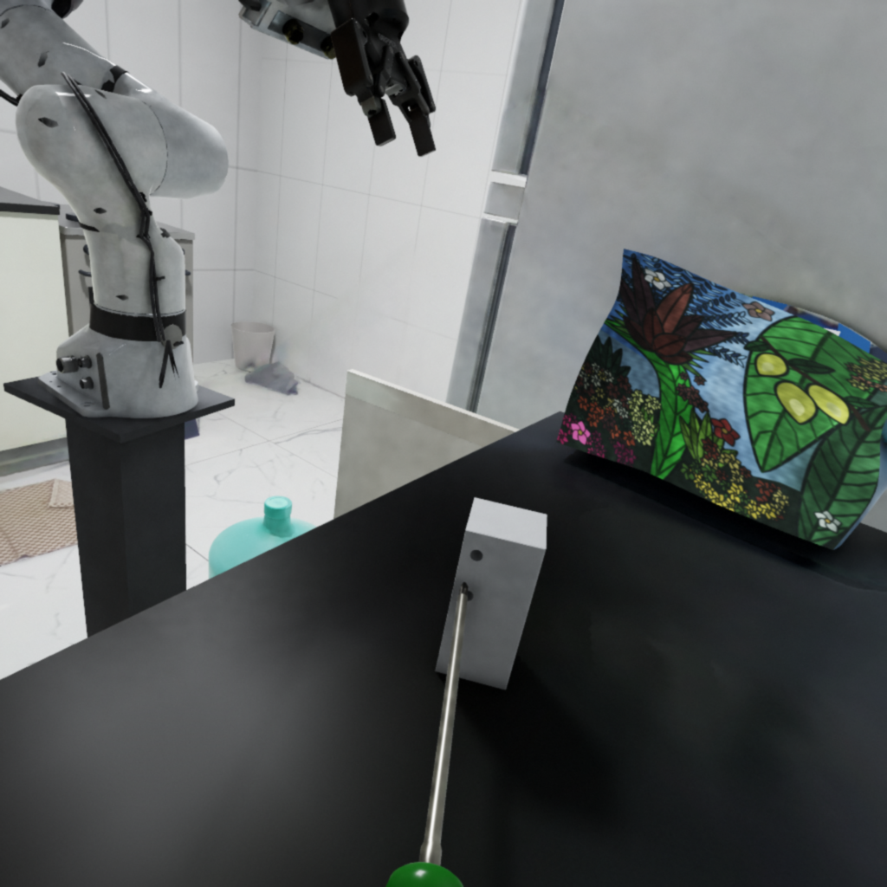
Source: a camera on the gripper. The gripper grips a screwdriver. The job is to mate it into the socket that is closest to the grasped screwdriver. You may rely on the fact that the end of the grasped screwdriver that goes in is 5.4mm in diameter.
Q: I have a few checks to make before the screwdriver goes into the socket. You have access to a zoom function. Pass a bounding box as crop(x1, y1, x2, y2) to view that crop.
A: crop(400, 530, 500, 630)
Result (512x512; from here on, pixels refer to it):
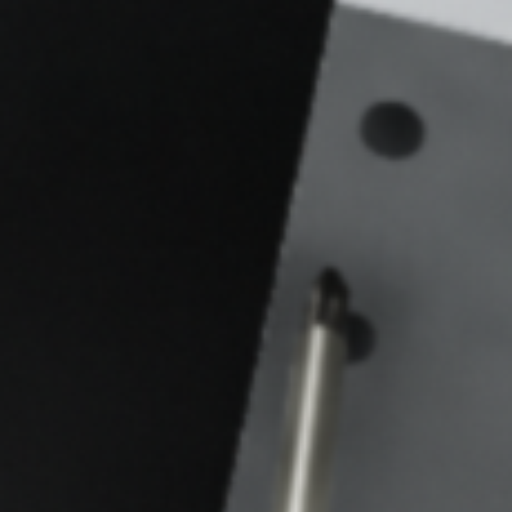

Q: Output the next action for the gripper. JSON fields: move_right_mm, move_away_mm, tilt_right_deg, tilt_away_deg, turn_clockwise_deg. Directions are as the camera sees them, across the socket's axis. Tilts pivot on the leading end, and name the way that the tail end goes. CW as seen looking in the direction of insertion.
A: {"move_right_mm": 3.0, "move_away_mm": 8.5, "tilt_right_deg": -4, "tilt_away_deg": 0, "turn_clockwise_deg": 0}

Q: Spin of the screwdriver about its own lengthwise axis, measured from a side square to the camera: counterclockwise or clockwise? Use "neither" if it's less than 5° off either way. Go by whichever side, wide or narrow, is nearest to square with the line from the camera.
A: clockwise
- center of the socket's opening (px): [344, 336]
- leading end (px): [330, 271]
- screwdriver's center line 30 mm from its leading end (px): [306, 459]
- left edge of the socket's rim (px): [312, 328]
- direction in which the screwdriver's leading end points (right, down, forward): [0.11, -0.38, 0.92]
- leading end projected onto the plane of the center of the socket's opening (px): [332, 265]
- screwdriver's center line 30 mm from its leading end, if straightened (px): [286, 456]
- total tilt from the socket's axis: 4°
